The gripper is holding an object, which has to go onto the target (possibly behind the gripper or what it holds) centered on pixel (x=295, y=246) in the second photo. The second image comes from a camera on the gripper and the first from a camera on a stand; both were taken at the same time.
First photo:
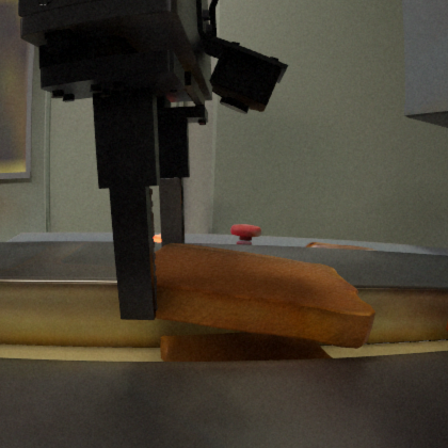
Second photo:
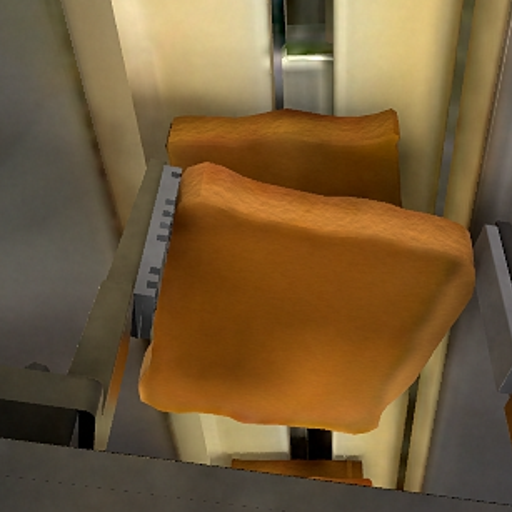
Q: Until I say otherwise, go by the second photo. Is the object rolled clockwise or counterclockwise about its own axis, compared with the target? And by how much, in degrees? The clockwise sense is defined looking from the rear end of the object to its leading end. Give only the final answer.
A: clockwise, 18 deg

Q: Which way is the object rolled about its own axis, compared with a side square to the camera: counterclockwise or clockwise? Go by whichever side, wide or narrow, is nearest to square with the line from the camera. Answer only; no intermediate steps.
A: clockwise

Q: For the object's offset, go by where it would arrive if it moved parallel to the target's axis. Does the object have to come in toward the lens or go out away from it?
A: out

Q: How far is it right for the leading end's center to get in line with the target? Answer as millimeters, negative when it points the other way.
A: 0

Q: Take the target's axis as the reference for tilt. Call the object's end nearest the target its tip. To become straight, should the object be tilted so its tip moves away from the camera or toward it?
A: It should be tilted so its tip moves away from the camera.

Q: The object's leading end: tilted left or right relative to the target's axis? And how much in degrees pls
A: right, 1 deg

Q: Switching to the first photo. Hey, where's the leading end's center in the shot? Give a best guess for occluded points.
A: (249, 300)

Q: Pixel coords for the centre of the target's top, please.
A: (253, 359)

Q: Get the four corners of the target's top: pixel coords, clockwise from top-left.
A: (157, 332), (305, 328), (367, 389), (172, 404)

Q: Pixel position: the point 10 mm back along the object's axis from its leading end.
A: (252, 278)

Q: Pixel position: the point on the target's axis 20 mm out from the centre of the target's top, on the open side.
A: (258, 318)

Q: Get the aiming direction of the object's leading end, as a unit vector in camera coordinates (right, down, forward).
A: [-0.09, 0.94, 0.32]

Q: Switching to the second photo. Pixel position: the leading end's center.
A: (293, 305)

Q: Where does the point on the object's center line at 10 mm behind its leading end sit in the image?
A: (291, 334)

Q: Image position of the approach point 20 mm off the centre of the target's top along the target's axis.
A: (293, 294)

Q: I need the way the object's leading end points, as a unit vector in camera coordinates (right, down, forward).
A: [0.05, -0.78, 0.63]

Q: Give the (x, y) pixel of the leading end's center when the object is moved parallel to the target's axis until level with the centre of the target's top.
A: (296, 234)

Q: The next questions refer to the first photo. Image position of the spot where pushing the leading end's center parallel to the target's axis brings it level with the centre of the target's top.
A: (243, 359)
